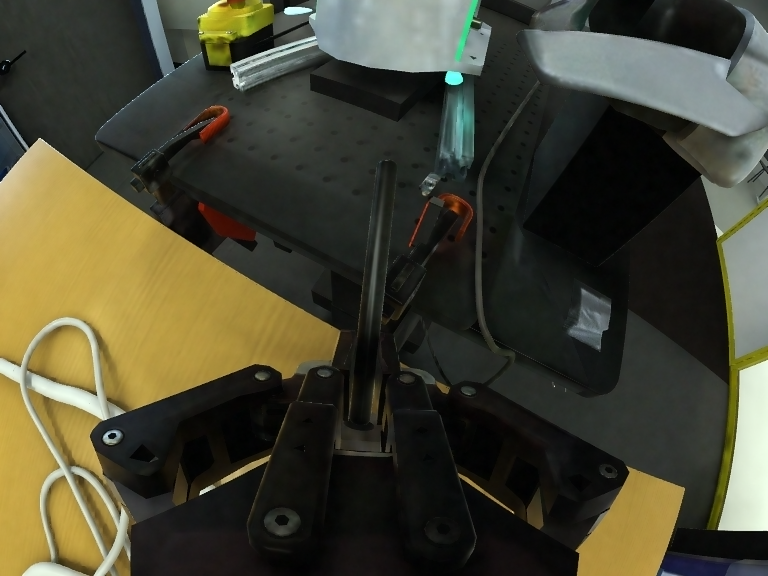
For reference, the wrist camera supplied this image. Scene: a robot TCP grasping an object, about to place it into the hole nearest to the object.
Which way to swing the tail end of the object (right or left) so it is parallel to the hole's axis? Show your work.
Leading end at (359, 423)
50 mm back along its center line: (370, 316)
If it were straight, that would be at (377, 317)
The difference has a component of 6.6 px left
At about 2.26 px/mm, that's 6.6 / 2.26 = 2.9 mm
Its tail end leans asin(2.9 / 50) = 3° that way, so its leading end points right
Final answer: Right
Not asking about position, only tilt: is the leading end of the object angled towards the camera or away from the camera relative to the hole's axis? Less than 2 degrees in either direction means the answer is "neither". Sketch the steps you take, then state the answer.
If it were straight, the object would be seen about 68° from end-on
It's seen about 69° from end-on
Its tail end leans 69 - 68 = 1° away from the camera, so its leading end points towards the camera
Final answer: neither
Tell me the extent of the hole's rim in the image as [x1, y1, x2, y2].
[343, 418, 374, 430]
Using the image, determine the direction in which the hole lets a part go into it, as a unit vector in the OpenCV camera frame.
[-0.17, 0.99, -0.04]
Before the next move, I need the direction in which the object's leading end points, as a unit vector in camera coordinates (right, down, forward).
[-0.11, 0.99, -0.04]
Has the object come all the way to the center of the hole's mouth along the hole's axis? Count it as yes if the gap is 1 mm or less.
Yes
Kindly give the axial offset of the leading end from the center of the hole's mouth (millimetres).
0.4 mm
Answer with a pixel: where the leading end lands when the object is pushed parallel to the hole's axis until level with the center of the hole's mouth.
(359, 423)
